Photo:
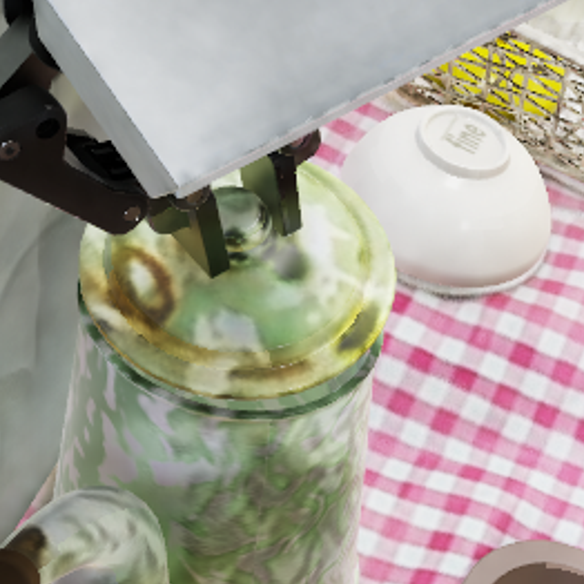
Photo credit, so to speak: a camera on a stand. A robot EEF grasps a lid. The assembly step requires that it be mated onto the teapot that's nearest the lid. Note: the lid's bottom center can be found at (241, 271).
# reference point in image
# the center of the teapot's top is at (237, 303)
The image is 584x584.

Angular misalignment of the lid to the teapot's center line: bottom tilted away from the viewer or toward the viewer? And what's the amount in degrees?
11° away
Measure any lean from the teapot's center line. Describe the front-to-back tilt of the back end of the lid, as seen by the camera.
Leaning toward the camera
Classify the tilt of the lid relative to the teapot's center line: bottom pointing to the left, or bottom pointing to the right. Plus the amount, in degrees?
9° right
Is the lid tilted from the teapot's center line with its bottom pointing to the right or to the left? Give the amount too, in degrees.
9° right
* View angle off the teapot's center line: 43°
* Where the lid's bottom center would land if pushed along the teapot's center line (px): (237, 303)
